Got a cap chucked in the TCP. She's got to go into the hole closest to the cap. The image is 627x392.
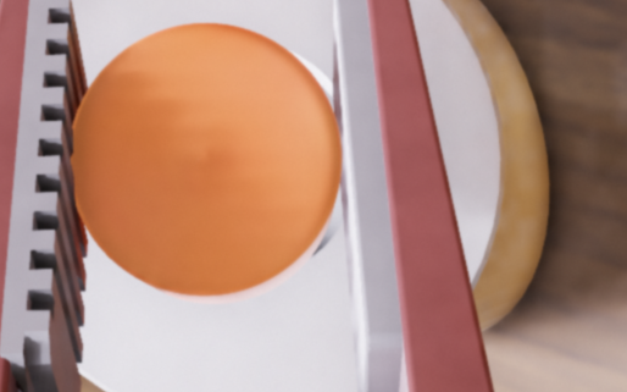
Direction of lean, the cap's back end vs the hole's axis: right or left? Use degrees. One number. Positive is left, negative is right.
-2

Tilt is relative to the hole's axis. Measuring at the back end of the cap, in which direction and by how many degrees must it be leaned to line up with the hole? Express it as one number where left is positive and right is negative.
+2°

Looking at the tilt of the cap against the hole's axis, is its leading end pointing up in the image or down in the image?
down

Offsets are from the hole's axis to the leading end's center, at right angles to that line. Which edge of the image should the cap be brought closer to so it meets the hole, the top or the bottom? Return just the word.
top

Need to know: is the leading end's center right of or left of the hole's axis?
left

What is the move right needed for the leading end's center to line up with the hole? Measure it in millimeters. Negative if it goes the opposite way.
1.2
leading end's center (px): (214, 181)
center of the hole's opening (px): (238, 159)
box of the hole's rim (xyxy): [118, 39, 360, 281]
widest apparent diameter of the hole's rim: 242 px
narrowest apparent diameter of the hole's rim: 239 px
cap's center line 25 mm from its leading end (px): (203, 155)
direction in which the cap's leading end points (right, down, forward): [0.04, 0.17, 0.98]
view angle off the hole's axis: 5°

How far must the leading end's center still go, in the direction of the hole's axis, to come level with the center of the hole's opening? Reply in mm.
Unclear when looking along the axis: probably 9 to 30 mm. A side view would help.
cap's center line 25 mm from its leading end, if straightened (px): (196, 165)
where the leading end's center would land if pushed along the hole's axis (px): (229, 193)
